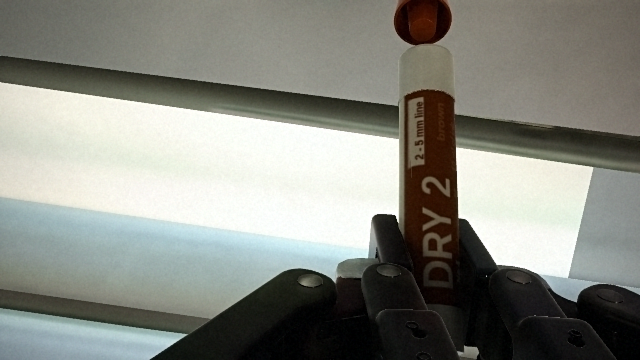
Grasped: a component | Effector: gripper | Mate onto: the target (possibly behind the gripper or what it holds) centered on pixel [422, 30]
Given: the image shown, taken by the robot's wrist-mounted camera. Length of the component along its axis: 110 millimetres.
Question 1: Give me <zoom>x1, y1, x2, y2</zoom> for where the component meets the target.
<zoom>330, 0, 510, 180</zoom>
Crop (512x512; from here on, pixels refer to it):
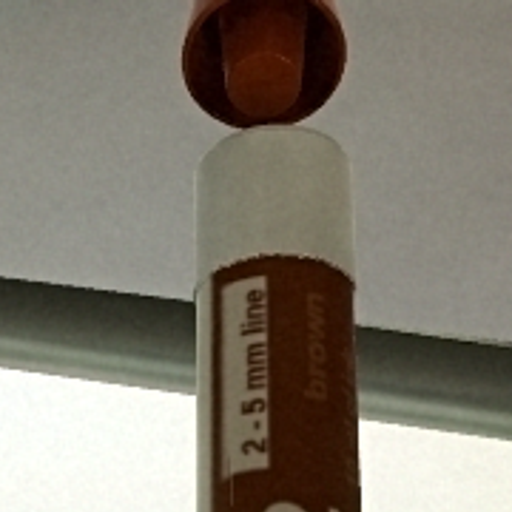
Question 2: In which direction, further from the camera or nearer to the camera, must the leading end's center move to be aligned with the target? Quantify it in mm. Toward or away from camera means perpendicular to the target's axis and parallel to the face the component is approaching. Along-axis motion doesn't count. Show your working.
Leading end at x=272, y=168, target at x=263, y=86
Gap along the axis ≈ 6.2 mm
Pushed straight on, it lands at x=271, y=137
Its miss has a component of 51.6 px further from the camera
Scale that way ≈ 7.57 px/mm
Offset = 51.6 / 7.57 = 6.8 mm
Final answer: Nearer, 6.8 mm
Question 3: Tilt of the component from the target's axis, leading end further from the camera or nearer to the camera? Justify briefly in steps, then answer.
If it were straight, the component would be seen about 34° from end-on
It's seen about 55° from end-on
Its back end leans 55 - 34 = 21° further from the camera, so its leading end points nearer to the camera
Final answer: Nearer
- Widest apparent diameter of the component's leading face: 159 px
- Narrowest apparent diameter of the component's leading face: 90 px
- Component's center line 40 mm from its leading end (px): x=279, y=491
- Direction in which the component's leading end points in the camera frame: [0.05, -0.92, 0.38]
